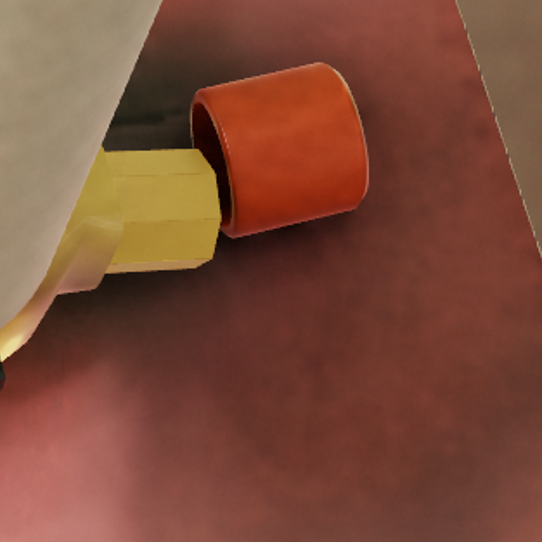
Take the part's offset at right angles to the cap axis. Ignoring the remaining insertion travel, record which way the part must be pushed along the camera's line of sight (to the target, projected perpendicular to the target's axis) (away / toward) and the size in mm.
Away, 3.4 mm
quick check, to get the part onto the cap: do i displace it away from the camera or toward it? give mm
away from the camera, 3.4 mm
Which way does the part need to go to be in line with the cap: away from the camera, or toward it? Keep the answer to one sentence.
It needs to go away from the camera.
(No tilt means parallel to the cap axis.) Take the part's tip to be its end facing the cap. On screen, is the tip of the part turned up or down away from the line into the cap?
down
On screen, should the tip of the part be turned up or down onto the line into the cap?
up
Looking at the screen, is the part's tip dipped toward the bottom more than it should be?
Yes
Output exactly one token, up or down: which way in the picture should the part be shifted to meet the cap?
up
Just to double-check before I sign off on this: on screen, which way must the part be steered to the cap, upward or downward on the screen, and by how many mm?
Upward, 5.1 mm
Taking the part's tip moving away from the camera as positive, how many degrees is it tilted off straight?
12°
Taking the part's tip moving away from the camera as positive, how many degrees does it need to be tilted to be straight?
-12°
